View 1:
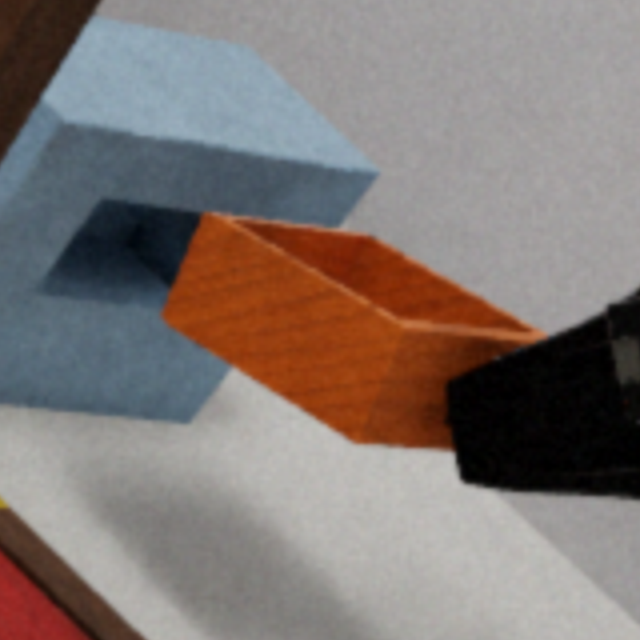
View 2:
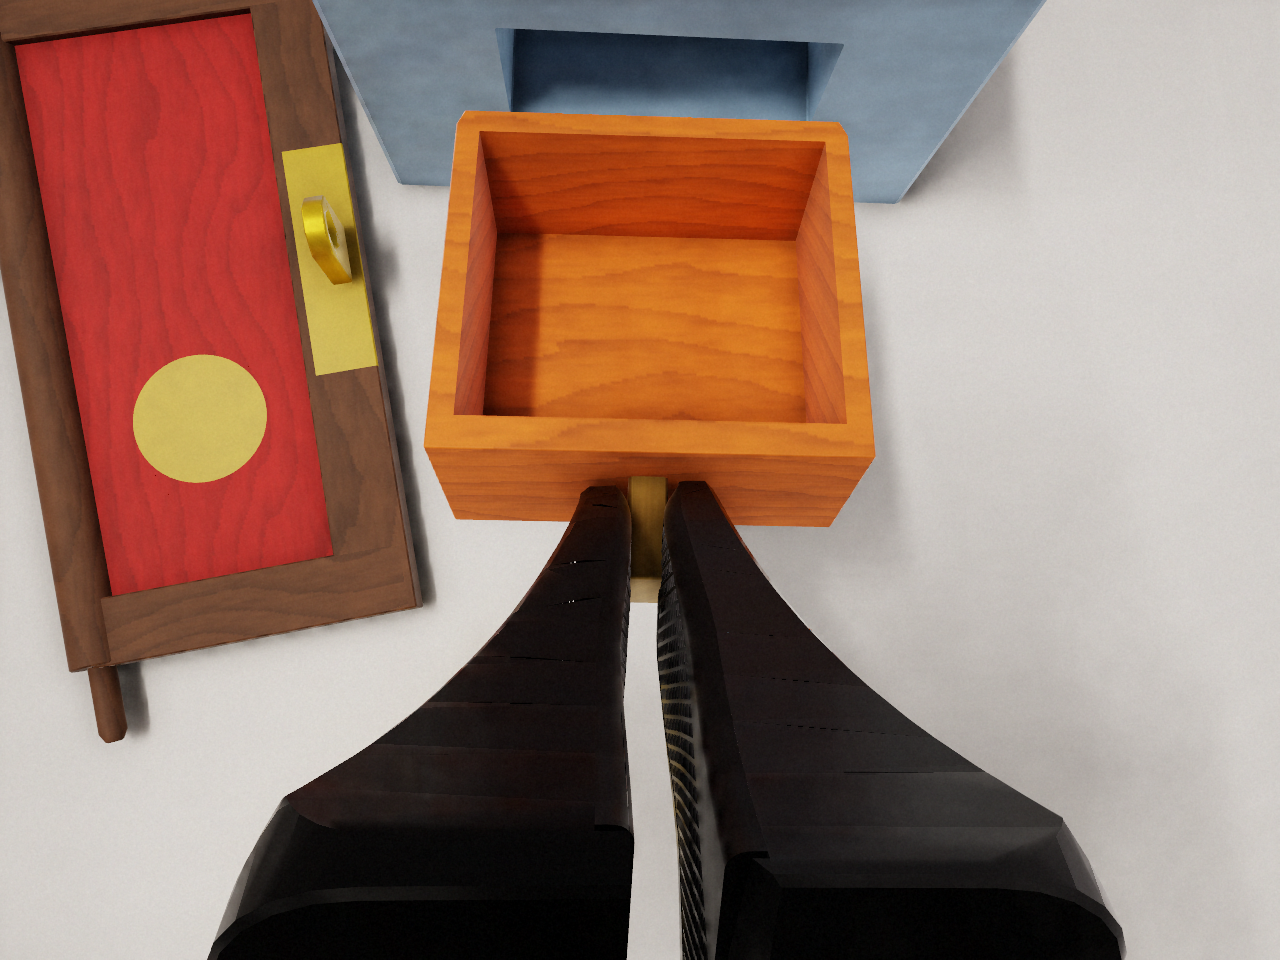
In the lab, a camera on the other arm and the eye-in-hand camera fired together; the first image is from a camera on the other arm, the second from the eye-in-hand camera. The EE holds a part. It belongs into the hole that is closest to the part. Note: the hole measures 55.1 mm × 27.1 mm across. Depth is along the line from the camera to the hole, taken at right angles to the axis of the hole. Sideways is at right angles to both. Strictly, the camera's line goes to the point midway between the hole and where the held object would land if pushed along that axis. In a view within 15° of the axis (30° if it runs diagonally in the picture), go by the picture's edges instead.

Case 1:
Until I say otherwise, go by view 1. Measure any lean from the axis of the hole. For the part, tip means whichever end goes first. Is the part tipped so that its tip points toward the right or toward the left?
Its tip points toward the left.
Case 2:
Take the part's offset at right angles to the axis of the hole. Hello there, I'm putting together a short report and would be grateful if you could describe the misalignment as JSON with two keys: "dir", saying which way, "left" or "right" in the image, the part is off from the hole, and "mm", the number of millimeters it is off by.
{"dir": "right", "mm": 15}
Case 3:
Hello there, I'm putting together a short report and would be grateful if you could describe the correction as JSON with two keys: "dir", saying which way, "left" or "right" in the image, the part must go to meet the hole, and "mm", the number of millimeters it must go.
{"dir": "left", "mm": 15}
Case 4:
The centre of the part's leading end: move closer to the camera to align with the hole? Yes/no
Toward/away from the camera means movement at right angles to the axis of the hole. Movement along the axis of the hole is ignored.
no
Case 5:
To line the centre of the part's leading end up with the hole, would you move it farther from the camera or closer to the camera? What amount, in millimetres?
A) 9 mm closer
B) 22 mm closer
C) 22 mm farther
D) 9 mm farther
D
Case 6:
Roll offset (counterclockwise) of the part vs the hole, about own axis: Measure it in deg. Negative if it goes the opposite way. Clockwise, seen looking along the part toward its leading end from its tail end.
0.8
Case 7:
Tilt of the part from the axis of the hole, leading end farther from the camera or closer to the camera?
farther
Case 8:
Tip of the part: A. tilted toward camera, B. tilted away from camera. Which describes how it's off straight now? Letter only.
B
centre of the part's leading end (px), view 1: [260, 272]
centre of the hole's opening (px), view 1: [149, 257]
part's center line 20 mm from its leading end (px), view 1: [336, 318]
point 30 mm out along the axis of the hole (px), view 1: [239, 352]
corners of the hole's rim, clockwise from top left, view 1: [101, 198], [263, 222], [194, 314], [32, 293]
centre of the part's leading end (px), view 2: [649, 172]
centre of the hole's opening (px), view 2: [665, 82]
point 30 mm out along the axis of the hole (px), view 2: [661, 250]
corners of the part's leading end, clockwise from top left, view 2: [461, 106], [843, 118], [808, 228], [482, 219]
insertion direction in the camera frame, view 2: [0.02, -0.99, 0.14]
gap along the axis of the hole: 25 mm
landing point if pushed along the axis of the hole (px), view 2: [653, 20]
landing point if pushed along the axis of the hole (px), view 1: [184, 196]
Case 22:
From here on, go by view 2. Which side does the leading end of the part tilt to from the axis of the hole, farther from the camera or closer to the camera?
farther
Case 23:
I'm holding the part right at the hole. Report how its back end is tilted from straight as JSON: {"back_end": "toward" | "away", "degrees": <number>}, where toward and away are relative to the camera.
{"back_end": "toward", "degrees": 14.1}
